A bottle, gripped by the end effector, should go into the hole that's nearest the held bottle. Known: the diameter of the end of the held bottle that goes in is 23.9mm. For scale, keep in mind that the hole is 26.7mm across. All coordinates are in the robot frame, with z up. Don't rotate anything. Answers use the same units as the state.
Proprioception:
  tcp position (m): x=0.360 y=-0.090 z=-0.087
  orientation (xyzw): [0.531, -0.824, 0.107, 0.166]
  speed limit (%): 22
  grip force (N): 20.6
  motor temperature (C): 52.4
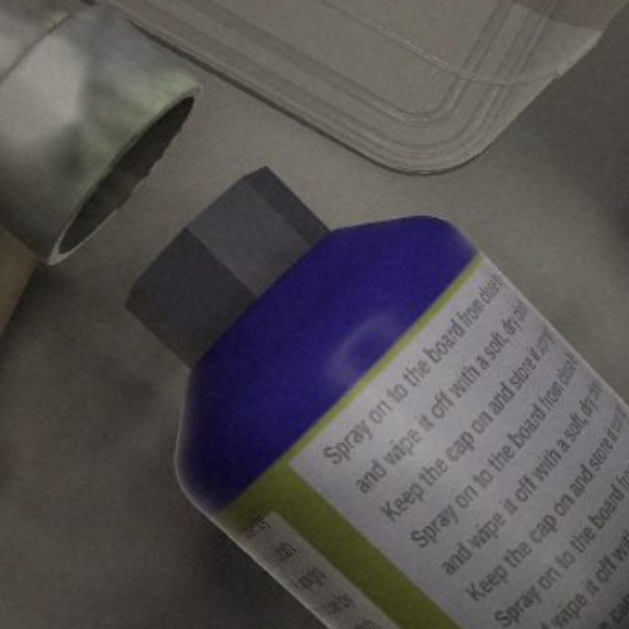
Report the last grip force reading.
20.6 N
